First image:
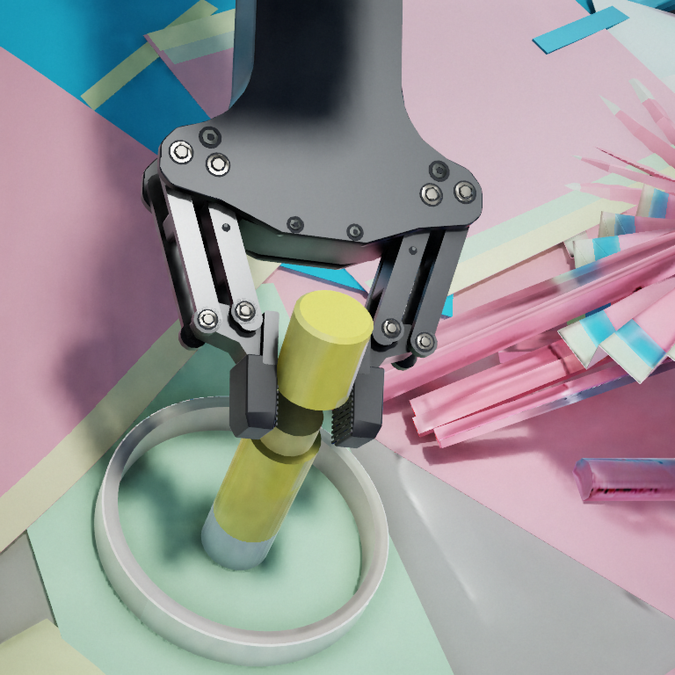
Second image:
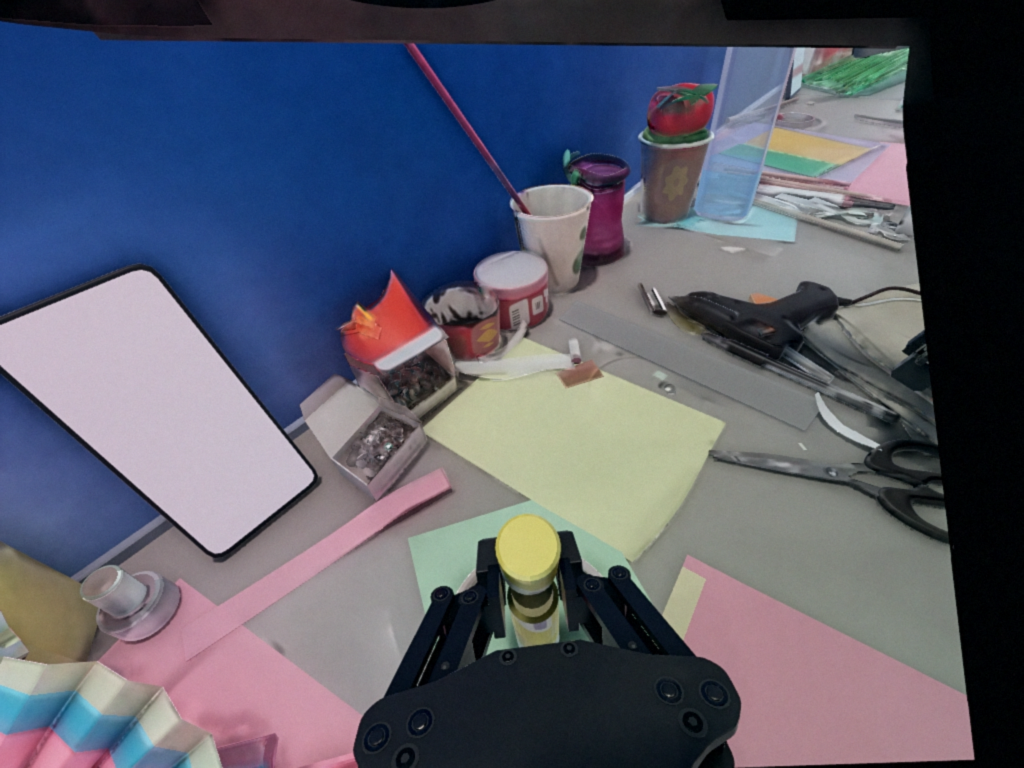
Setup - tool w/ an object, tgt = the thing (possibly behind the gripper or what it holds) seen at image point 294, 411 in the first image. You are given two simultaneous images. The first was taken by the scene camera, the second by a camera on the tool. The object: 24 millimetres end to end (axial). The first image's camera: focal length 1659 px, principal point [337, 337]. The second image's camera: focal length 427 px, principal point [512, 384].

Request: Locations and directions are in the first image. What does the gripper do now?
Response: Swing the object's upper end 5° to the right and 8° toward the viewer, pivoting on its lower end. Move the object 0.9 mm to the left and 2.0 mm away from the viewer. Then guide it straight on.
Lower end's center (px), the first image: [311, 382]
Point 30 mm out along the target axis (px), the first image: [327, 342]
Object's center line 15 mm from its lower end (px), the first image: [326, 340]
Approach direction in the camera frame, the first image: [-0.29, 0.62, 0.72]
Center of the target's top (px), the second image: [531, 586]
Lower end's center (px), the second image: [528, 563]
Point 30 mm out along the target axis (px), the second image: [527, 552]
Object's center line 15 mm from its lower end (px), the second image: [528, 552]
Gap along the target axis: 15.7 mm
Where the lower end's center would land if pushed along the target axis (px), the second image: [531, 580]
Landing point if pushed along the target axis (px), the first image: [295, 418]
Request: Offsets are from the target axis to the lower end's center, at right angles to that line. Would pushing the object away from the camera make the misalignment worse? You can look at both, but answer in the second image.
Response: Yes
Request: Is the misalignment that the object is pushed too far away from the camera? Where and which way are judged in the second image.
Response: Yes
